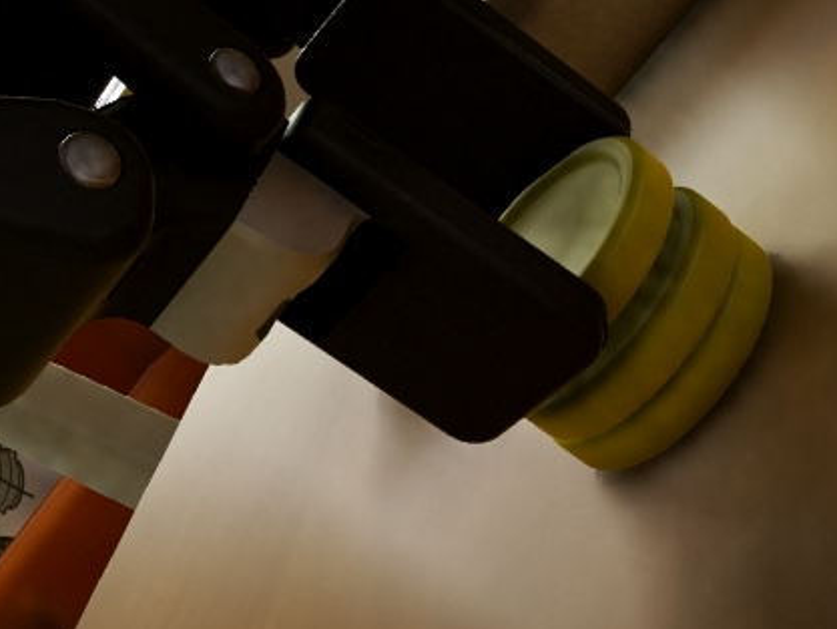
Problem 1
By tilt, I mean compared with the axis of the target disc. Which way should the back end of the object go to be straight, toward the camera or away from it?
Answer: Away from the camera, by 5°.
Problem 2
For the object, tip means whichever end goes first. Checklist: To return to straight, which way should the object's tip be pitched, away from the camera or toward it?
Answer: The tip should be pitched 5° toward the camera.
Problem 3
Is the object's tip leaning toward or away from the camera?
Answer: It's leaning away from the camera.
